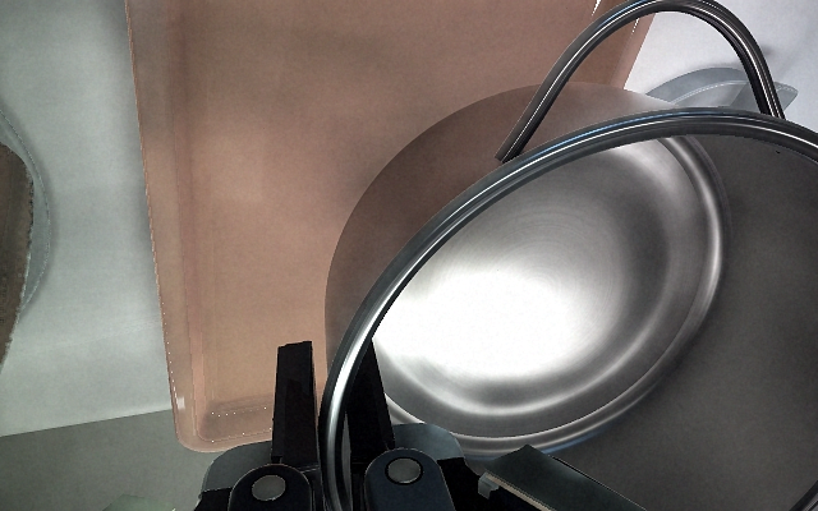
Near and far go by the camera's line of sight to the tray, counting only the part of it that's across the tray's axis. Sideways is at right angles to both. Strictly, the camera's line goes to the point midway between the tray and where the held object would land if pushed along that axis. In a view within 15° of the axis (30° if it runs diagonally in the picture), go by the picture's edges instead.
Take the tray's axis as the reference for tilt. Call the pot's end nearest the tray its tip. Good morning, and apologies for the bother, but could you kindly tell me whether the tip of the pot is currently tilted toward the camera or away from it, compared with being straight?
Away

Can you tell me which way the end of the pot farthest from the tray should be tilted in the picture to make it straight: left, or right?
Right

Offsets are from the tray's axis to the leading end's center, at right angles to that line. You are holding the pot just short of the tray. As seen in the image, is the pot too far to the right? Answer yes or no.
Yes

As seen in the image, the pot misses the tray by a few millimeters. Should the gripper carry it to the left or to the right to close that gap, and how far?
To the left, 26.0 mm

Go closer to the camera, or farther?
Farther.

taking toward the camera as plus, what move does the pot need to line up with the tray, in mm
-10.3 mm
